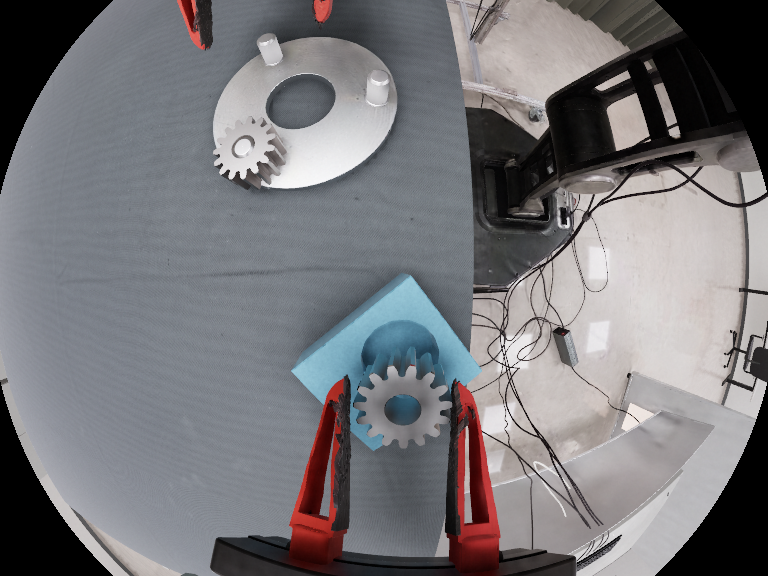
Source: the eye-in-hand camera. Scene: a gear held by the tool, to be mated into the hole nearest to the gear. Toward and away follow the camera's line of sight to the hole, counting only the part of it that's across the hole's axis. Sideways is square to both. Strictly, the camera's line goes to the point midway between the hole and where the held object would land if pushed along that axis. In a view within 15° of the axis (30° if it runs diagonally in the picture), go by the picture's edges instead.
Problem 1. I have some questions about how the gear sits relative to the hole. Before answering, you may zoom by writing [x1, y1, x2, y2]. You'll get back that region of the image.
[330, 290, 480, 440]
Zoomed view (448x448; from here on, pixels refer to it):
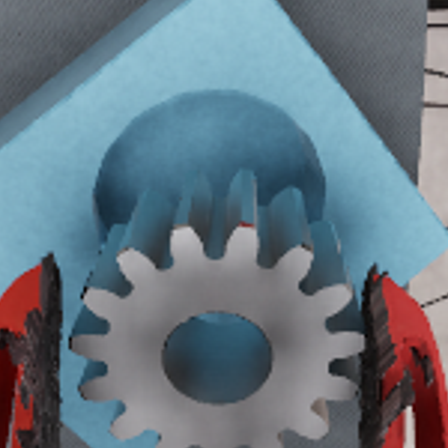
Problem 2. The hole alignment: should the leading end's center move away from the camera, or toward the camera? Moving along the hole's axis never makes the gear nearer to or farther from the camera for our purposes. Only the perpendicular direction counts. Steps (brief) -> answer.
Leading end at (222, 284), hole at (211, 204)
Gap along the axis ≈ 17.5 mm
Pushed straight in, it lands at (208, 245)
Its miss has a component of 37.3 px away from the camera
Scale that way ≈ 4.84 px/mm
Offset = 37.3 / 4.84 = 7.7 mm
Answer: toward
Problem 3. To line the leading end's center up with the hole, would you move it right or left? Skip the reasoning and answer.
right
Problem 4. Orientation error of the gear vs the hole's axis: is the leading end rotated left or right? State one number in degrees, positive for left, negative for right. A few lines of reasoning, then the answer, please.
Leading end at (222, 284)
20 mm back along its center line: (218, 341)
If it were straight, that would be at (243, 342)
The difference has a component of 22.7 px left
At about 6.83 px/mm, that's 22.7 / 6.83 = 3.3 mm
Its tail end leans asin(3.3 / 20) = 9° that way, so its leading end points right
Answer: -9
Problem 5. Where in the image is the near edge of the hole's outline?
(170, 96)
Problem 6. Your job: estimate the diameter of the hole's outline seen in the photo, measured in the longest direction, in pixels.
235 px
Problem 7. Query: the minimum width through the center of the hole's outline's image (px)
216 px
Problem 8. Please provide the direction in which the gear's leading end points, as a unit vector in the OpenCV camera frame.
[0.10, -0.08, 0.99]
